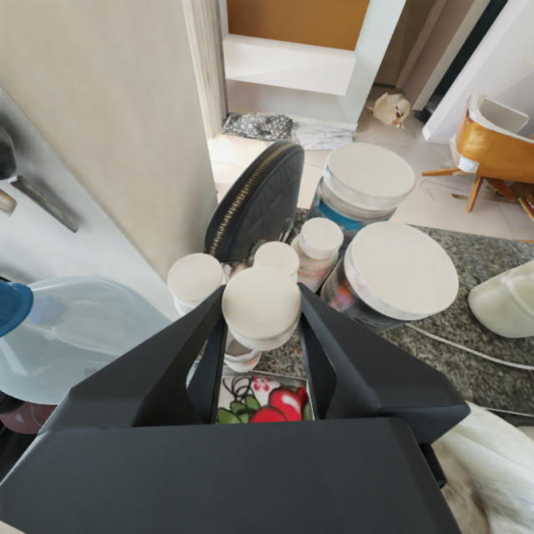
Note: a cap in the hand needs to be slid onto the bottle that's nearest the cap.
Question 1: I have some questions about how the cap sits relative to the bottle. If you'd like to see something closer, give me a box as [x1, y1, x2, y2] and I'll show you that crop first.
[170, 220, 320, 370]
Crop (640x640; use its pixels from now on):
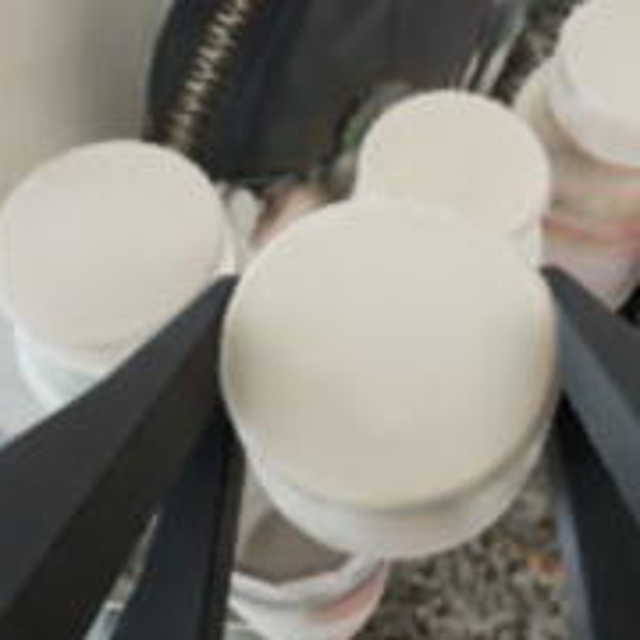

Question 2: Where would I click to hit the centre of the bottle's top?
[287, 457]

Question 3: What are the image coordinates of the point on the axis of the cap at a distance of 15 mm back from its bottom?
[392, 359]

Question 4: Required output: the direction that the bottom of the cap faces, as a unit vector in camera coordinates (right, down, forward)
[0.00, 0.56, 0.83]

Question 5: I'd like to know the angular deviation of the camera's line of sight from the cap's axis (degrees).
20.8°

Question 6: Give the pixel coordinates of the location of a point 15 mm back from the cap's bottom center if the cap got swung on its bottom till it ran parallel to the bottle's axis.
[400, 368]

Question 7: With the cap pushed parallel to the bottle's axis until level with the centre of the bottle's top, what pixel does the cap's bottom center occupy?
[389, 433]

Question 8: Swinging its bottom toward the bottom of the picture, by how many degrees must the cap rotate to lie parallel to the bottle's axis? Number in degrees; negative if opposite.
-4.0

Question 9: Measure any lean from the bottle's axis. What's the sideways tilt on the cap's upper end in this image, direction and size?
Left, 3.5°

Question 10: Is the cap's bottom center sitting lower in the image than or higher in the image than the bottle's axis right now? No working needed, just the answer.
Higher

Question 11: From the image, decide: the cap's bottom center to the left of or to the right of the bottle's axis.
Right

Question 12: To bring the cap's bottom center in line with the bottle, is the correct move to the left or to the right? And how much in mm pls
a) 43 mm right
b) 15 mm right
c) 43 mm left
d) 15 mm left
d

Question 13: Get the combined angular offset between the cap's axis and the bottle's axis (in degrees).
5.3°
